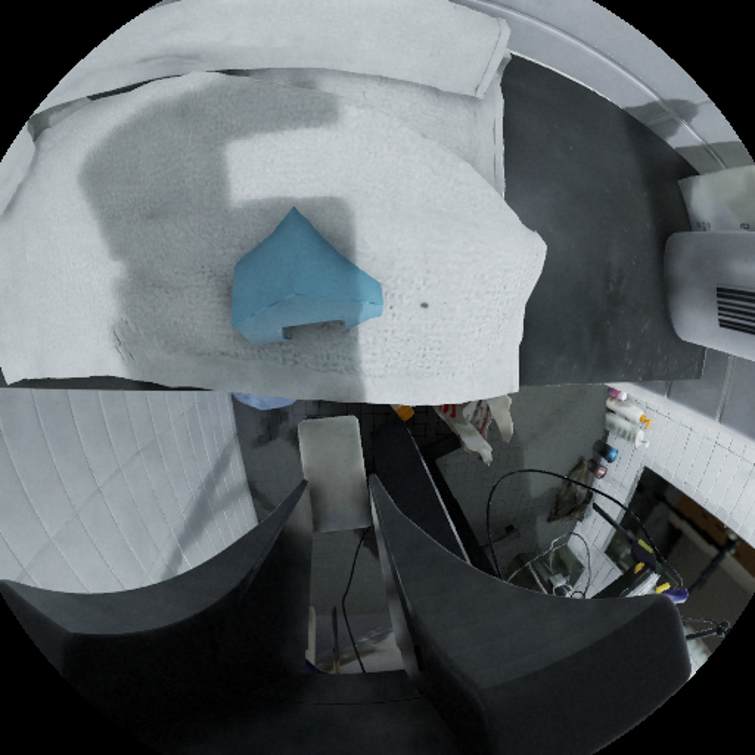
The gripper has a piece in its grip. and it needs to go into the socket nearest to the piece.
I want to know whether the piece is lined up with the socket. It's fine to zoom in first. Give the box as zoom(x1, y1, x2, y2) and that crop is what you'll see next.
zoom(180, 230, 550, 600)
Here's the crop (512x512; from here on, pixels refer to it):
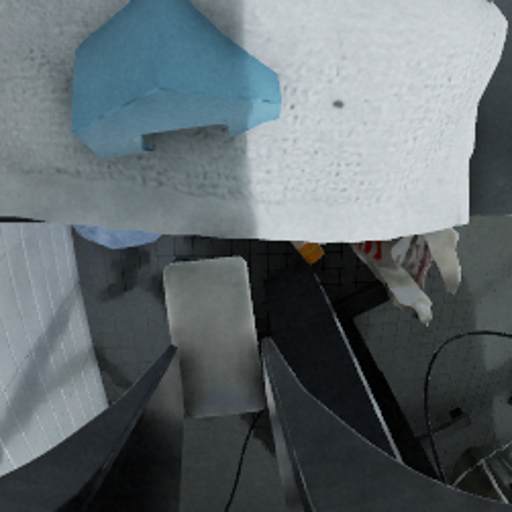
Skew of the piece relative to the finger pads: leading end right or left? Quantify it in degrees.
3° left
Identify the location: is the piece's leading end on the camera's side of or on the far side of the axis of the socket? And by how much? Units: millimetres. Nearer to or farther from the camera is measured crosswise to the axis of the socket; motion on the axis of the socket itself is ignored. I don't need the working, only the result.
12.3 mm to the far side
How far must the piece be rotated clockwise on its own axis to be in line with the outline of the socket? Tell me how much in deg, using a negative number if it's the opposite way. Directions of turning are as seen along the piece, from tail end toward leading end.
-1
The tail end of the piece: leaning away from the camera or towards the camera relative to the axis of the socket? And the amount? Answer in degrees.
3° towards
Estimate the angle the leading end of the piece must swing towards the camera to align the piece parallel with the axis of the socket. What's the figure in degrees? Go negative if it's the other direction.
3
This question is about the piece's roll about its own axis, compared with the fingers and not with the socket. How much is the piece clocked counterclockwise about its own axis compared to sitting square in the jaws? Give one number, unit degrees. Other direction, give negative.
0
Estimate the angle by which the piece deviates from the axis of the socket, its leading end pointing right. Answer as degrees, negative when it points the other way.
-1
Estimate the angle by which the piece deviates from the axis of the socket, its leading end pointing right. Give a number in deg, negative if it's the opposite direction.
-1
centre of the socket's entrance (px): (182, 138)
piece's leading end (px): (204, 261)
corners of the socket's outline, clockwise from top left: (130, 136), (227, 123), (230, 141), (144, 152)
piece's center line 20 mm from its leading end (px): (213, 325)
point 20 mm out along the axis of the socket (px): (188, 204)
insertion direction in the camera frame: [-0.13, -0.98, 0.18]
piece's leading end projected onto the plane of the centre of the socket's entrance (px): (193, 150)
